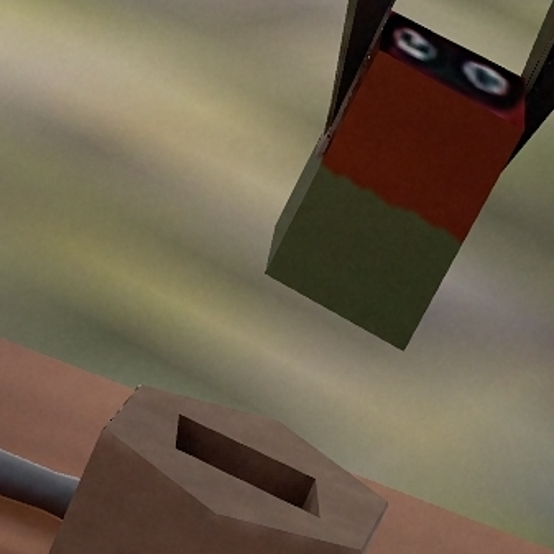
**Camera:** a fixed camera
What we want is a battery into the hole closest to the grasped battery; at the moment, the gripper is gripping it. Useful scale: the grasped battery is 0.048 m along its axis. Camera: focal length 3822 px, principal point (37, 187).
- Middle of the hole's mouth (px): (248, 465)
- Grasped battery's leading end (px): (338, 287)
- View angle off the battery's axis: 58°
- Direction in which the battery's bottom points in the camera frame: [-0.35, 0.77, 0.54]
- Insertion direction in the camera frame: [-0.37, 0.88, 0.30]
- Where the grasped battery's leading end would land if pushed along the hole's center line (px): (258, 467)
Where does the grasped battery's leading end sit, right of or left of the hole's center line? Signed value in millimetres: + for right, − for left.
1.7
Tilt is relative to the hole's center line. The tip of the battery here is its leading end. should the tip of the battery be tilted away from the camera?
no
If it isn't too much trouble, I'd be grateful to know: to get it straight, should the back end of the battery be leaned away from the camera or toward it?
Away
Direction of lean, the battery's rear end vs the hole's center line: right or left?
Right
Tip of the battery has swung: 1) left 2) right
1
